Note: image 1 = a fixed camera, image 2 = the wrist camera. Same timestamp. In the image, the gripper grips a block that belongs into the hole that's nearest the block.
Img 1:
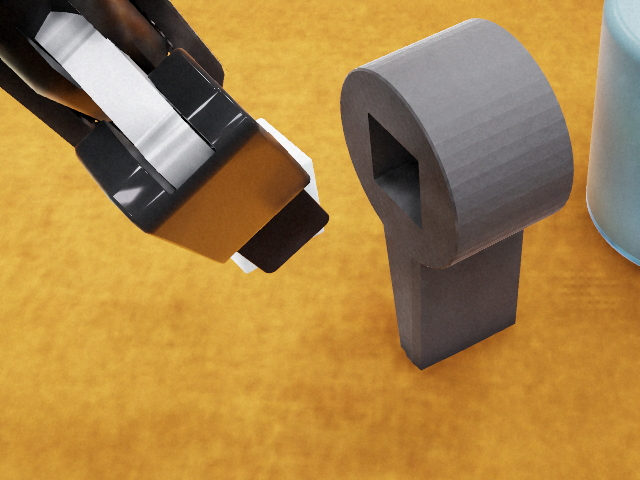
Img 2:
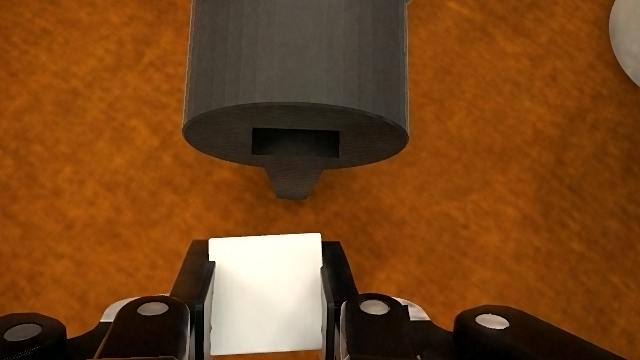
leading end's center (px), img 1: [293, 174]
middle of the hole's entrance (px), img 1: [394, 171]
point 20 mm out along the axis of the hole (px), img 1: [331, 201]
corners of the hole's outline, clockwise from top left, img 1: [367, 111], [418, 160], [422, 230], [373, 180]
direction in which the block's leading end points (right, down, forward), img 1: [0.82, -0.46, 0.34]
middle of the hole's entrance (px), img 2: [296, 143]
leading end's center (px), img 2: [269, 241]
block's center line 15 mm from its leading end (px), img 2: [271, 306]
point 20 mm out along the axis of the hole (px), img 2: [294, 218]
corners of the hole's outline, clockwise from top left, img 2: [245, 127], [348, 131], [339, 157], [251, 154]
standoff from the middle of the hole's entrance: 27.0 mm
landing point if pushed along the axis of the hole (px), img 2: [273, 132]
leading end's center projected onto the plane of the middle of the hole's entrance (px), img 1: [381, 134]
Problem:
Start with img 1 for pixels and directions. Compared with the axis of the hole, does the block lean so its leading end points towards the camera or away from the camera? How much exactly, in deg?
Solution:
3° away
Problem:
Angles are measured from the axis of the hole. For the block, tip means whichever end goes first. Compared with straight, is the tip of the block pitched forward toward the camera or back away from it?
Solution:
The tip is pitched back away from the camera.
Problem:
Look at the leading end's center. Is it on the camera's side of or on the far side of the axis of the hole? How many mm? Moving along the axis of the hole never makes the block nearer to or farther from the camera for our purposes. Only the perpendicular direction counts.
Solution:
2.2 mm to the camera's side
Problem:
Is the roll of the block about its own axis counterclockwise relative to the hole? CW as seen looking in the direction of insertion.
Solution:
yes
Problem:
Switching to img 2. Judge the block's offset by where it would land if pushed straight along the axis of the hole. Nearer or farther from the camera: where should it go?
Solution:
farther
